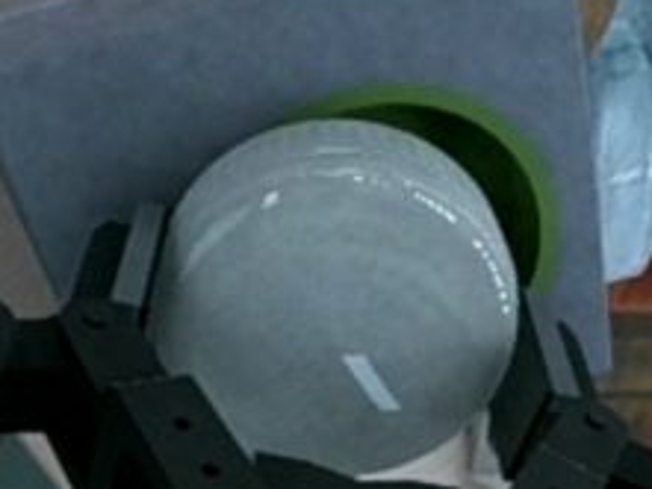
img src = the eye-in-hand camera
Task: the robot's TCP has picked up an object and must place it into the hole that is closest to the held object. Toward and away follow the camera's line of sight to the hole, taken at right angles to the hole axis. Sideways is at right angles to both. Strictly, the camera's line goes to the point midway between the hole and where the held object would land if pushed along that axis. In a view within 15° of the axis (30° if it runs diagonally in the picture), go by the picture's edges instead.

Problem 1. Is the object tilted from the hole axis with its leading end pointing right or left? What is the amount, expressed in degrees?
Right, 8 deg

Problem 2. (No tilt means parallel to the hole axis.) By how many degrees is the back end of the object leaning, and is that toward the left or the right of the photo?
8°, toward the left.

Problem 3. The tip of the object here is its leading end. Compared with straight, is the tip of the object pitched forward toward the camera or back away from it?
The tip is pitched back away from the camera.

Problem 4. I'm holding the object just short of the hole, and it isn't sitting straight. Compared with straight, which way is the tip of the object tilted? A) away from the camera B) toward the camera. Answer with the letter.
A

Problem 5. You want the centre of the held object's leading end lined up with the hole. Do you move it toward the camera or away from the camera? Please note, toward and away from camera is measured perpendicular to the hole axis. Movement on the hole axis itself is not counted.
Away

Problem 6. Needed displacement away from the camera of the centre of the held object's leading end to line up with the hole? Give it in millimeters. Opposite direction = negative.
7.9

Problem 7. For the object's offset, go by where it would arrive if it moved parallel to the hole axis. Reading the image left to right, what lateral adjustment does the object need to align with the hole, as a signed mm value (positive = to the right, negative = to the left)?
+10.2 mm

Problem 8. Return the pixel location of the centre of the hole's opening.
[379, 264]

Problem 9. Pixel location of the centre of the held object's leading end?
[333, 281]

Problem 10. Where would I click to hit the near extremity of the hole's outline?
[316, 120]

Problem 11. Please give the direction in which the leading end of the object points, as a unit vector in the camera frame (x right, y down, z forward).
[-0.03, -0.45, 0.89]

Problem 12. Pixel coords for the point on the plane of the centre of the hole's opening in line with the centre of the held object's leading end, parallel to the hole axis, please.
[323, 256]
